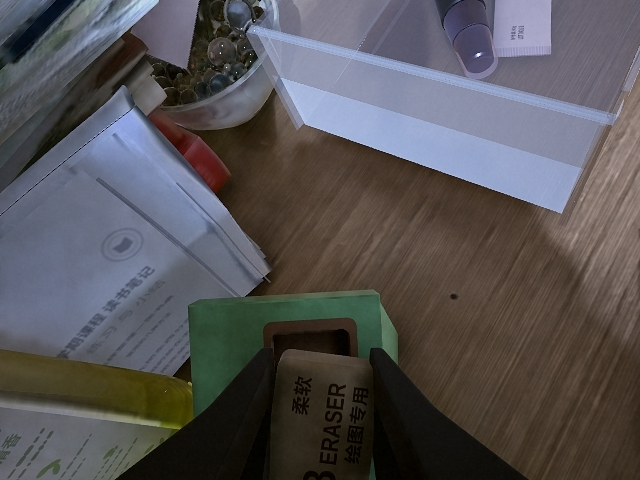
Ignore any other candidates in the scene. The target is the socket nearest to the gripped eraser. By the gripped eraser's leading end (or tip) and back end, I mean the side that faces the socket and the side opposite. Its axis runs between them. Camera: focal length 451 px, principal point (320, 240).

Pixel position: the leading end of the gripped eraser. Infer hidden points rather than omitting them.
(320, 426)
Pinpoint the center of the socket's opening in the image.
(313, 392)
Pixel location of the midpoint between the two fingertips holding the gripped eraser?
(321, 366)
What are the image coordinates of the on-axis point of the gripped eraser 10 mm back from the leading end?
(320, 442)
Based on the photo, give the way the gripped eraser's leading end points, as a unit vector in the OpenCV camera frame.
[0.01, 0.04, 1.00]
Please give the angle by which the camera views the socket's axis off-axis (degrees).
18°
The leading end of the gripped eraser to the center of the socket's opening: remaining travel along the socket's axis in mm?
28.5 mm
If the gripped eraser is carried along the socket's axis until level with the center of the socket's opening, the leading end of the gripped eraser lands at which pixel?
(318, 390)
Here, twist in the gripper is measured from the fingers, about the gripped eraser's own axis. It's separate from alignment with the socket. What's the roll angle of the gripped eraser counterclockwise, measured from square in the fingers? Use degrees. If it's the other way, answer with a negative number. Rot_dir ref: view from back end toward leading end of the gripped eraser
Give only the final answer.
-8
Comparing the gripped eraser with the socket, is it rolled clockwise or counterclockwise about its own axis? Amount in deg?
Clockwise, 10°
